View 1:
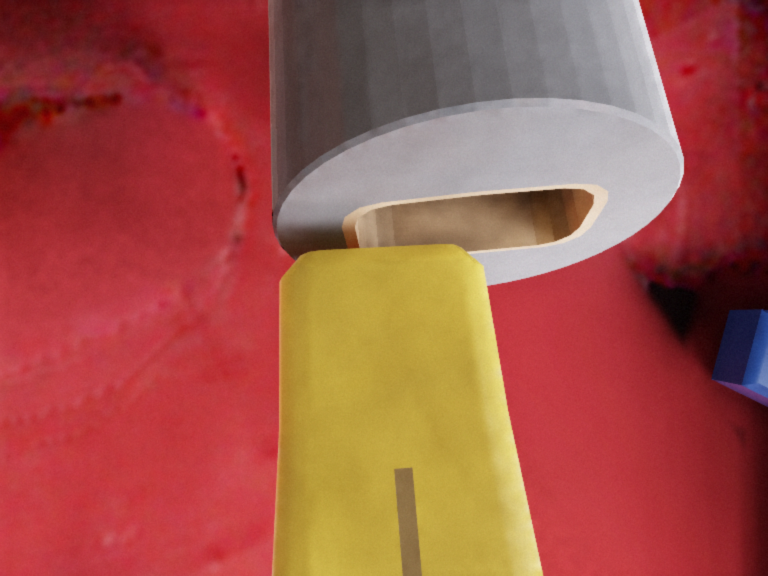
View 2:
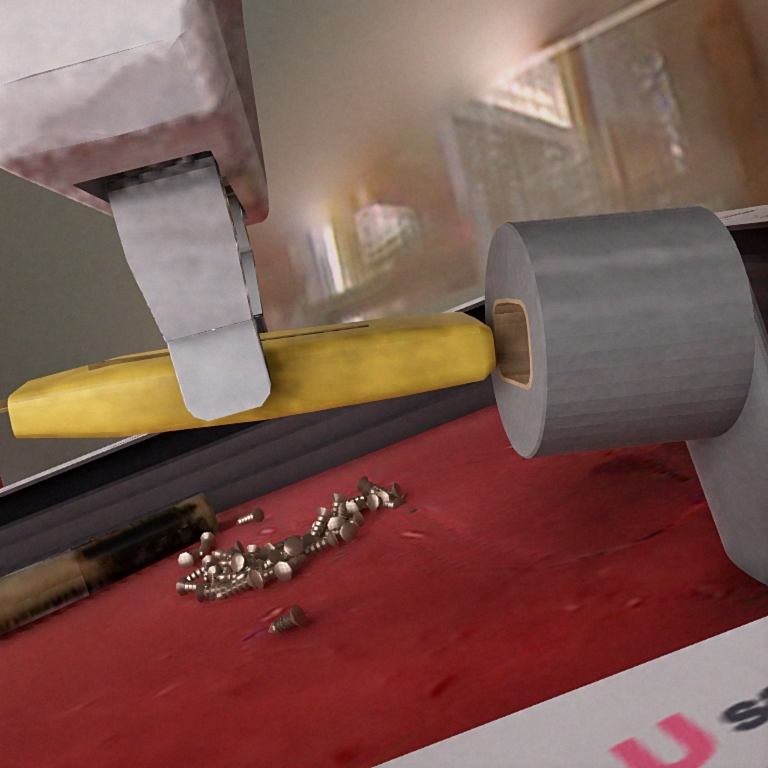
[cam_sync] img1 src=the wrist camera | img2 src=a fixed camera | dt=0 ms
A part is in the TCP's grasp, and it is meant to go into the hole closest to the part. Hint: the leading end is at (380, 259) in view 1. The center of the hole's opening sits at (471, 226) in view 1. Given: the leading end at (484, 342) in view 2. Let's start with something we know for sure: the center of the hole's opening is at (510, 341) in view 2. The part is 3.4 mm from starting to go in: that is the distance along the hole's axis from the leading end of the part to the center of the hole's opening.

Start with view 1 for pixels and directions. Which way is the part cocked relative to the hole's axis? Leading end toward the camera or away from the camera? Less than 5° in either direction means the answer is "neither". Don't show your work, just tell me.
neither
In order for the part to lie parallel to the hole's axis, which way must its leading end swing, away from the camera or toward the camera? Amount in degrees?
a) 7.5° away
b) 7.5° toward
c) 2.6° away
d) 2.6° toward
c
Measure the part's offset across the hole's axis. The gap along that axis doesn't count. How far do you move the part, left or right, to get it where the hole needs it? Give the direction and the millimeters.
12.9 mm right
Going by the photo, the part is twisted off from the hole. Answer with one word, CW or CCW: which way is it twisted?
CW
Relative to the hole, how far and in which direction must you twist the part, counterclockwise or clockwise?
Twist it 6.5° counterclockwise.
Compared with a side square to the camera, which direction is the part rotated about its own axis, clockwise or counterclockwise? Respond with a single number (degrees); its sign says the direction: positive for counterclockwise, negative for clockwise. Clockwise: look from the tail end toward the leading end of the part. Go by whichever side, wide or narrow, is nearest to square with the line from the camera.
-4.7
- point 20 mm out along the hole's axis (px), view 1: (491, 369)
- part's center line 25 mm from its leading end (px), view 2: (383, 357)
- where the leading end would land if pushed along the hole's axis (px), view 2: (498, 341)
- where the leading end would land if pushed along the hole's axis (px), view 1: (378, 237)
